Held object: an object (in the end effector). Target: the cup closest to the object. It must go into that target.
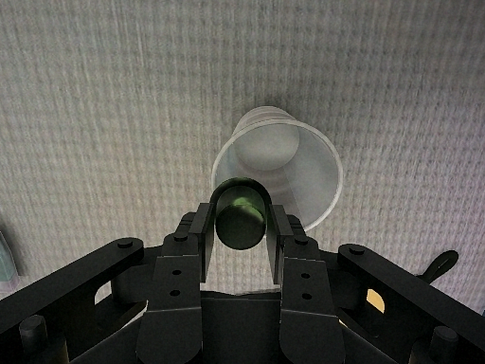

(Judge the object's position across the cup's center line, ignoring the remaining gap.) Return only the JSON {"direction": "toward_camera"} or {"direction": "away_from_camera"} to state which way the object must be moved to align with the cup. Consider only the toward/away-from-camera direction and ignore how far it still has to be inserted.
{"direction": "toward_camera"}
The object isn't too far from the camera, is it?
Yes, it is.
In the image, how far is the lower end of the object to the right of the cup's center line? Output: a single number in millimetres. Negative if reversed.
-21.4
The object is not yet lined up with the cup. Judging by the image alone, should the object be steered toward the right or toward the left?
Toward the right
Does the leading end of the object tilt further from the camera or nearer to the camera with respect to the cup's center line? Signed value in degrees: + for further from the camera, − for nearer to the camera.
10
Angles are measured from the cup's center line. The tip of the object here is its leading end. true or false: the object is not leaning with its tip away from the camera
false
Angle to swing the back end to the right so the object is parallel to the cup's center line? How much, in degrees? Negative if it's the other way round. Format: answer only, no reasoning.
-1
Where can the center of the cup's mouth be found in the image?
(276, 184)
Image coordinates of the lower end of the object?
(240, 207)
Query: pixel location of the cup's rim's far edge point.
(281, 235)
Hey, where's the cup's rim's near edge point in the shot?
(270, 124)
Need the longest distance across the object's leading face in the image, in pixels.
63
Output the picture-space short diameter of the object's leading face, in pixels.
59
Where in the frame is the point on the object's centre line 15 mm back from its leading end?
(240, 217)
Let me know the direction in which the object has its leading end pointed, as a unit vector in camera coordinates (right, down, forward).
[-0.01, -0.26, 0.96]
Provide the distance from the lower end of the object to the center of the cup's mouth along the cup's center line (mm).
8.4
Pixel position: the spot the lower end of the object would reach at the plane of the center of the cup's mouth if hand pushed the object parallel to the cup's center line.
(240, 200)
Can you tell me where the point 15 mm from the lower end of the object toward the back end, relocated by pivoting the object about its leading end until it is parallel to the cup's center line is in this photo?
(240, 221)
